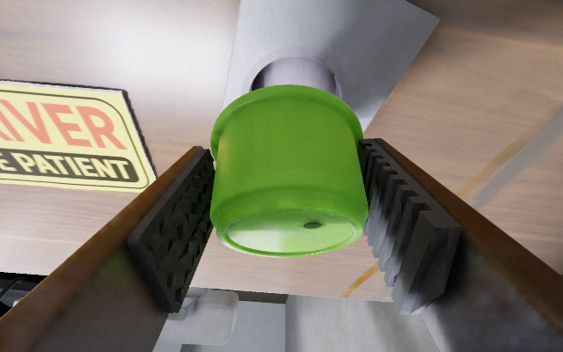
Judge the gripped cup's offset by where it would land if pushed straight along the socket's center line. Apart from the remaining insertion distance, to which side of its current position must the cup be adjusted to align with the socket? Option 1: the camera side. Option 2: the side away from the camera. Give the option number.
2
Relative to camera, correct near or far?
Far
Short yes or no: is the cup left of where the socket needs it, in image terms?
Yes
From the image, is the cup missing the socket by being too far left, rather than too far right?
Yes
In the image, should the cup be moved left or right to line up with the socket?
Right
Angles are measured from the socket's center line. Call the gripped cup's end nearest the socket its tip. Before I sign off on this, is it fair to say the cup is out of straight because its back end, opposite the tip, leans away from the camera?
Yes
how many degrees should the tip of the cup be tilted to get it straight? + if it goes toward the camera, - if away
-15°
